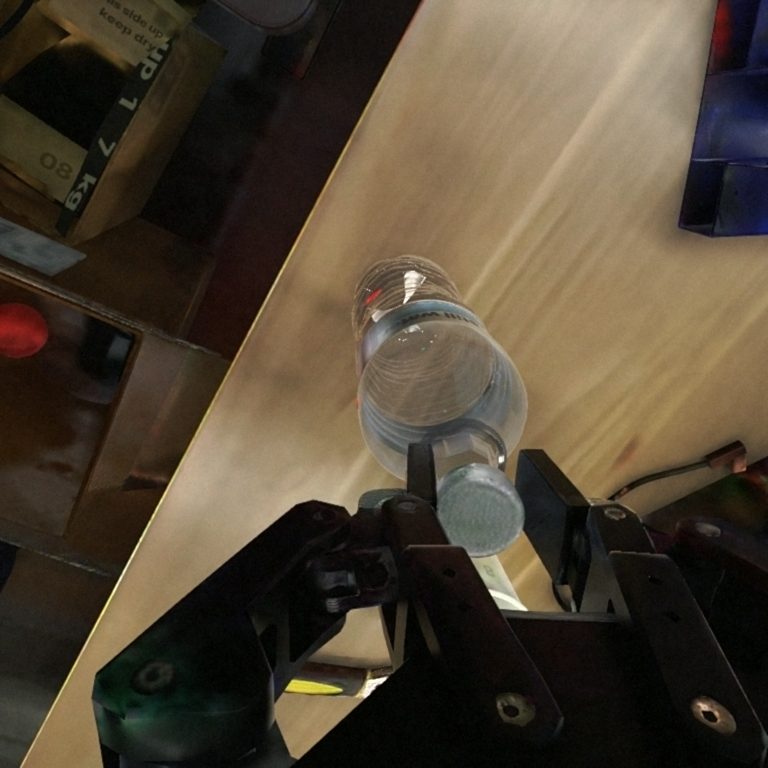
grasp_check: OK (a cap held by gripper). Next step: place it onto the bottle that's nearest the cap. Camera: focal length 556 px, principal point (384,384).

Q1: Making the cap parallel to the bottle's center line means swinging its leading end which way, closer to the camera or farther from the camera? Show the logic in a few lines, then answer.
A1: If it were straight, the cap would be seen about 39° from end-on
It's seen about 34° from end-on
Its tail end leans 39 - 34 = 5° closer to the camera, so its leading end points farther from the camera
Answer: closer
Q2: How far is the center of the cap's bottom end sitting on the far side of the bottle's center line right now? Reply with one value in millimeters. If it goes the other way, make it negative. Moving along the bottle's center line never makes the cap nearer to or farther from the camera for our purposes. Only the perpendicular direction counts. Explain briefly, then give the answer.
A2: Leading end at (474,501), bottle at (466,477)
Gap along the axis ≈ 4.0 mm
Pushed straight on, it lands at (471,493)
Its miss has a component of 17.7 px farther from the camera
Scale that way ≈ 2.7 px/mm
Offset = 17.7 / 2.7 = 6.6 mm
Answer: 6.6
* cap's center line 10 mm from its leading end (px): (480,521)
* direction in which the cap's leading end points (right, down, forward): [-0.02, -0.36, 0.93]
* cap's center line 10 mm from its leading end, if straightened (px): (481,523)
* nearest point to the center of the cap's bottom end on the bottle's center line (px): (468,484)
